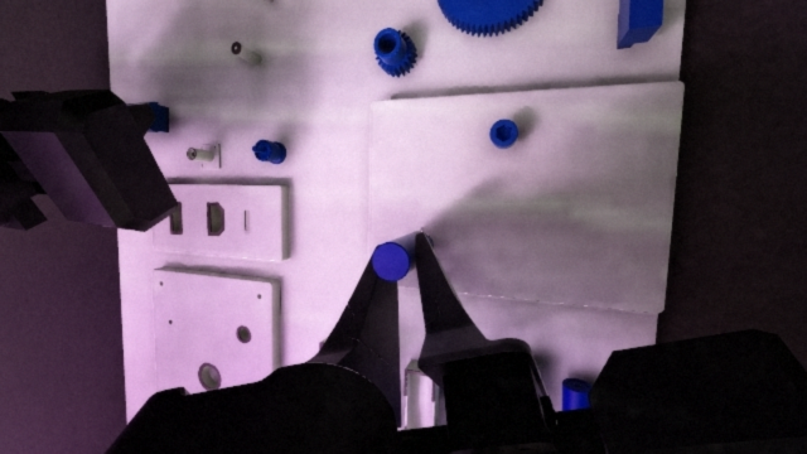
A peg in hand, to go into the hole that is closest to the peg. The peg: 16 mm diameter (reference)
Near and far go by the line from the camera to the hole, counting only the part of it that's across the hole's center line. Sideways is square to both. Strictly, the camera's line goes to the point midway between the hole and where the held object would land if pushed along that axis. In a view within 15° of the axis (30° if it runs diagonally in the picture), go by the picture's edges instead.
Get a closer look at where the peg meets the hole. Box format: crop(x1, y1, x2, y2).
crop(360, 180, 490, 310)
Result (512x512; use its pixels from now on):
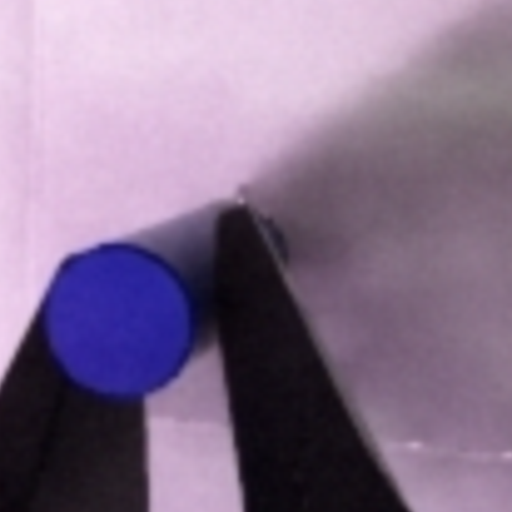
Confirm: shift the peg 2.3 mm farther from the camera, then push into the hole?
Not yet. Tilt the peg's rear end 2 degrees farther from the camera, pivoting on its leading end. Then make that move, and guide it straight in.
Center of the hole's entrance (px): [229, 259]
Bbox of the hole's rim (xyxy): [173, 200, 287, 317]
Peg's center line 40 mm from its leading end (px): [143, 307]
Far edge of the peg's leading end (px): [177, 284]
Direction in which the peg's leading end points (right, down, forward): [0.27, -0.08, 0.96]
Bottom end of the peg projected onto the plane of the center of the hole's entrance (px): [243, 252]
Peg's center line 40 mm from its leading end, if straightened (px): [130, 307]
